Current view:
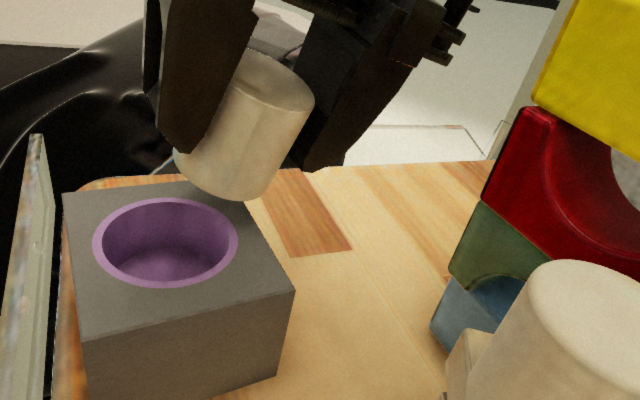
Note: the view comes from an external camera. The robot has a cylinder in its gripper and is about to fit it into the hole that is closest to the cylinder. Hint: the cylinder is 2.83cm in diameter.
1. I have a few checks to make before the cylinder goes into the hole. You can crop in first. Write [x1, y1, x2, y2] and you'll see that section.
[0, 0, 380, 380]
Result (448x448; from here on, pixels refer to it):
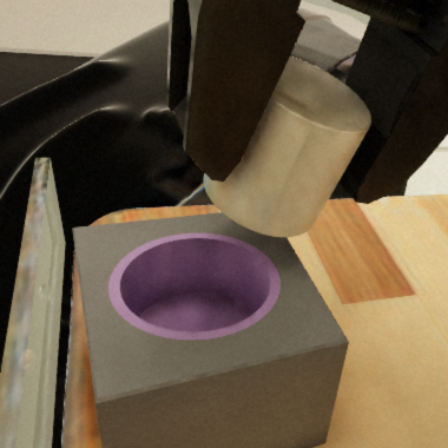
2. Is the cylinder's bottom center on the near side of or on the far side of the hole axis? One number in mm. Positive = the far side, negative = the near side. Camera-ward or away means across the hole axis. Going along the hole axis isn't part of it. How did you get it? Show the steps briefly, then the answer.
Bottom at (261, 197), hole at (198, 280)
Gap along the axis ≈ 14.4 mm
Pushed straight in, it lands at (257, 244)
Its miss has a component of 37.5 px to the far side
Scale that way ≈ 2.58 px/mm
Offset = 37.5 / 2.58 = 14.5 mm
Answer: 14.5
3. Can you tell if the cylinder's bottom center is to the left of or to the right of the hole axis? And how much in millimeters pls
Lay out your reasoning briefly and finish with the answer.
Bottom at (261, 197), hole at (198, 280)
Gap along the axis ≈ 14.4 mm
Pushed straight in, it lands at (257, 244)
Its miss has a component of 57.1 px right
Scale that way ≈ 4.28 px/mm
Offset = 57.1 / 4.28 = 13.3 mm
Answer: right, 13.3 mm
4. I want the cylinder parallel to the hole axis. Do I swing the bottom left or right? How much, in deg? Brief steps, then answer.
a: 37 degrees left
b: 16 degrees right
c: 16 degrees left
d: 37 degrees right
Bottom at (261, 197)
30 mm back along its center line: (312, 91)
If it were straight, that would be at (272, 75)
The difference has a component of 40.9 px right
At about 4.8 px/mm, that's 40.9 / 4.8 = 8.5 mm
Its top leans asin(8.5 / 30) = 16° that way, so its bottom points left
Answer: b
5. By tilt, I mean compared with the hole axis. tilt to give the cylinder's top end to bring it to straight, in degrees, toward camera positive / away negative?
-5°
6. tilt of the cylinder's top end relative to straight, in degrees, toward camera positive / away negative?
+5°
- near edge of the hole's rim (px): (192, 331)
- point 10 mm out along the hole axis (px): (198, 245)
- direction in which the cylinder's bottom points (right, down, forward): [-0.47, 0.71, 0.52]
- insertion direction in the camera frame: [-0.19, 0.81, 0.56]
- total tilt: 17 degrees
